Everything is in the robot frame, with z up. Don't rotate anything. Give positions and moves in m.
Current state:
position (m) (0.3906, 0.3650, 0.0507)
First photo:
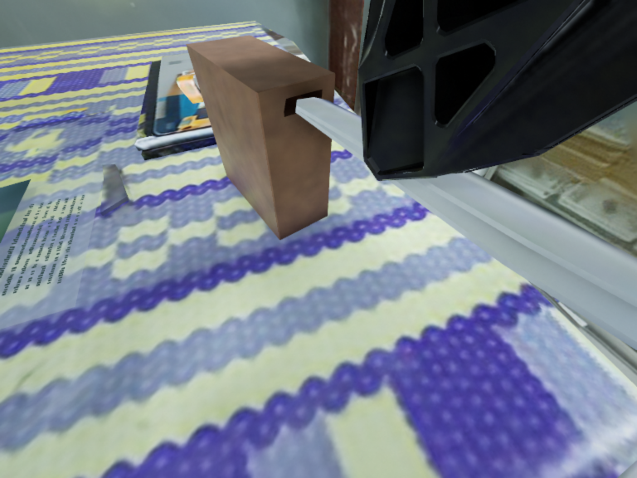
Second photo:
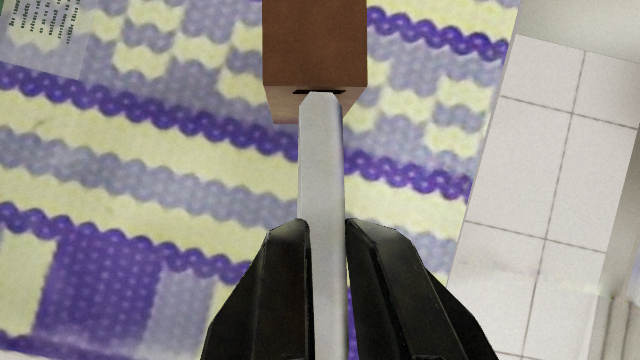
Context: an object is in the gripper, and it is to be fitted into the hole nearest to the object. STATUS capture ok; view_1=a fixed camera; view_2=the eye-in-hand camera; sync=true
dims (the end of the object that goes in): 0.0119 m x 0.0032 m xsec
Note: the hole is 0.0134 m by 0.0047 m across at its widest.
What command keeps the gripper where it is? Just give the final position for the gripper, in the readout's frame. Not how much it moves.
(0.3906, 0.3650, 0.0507)
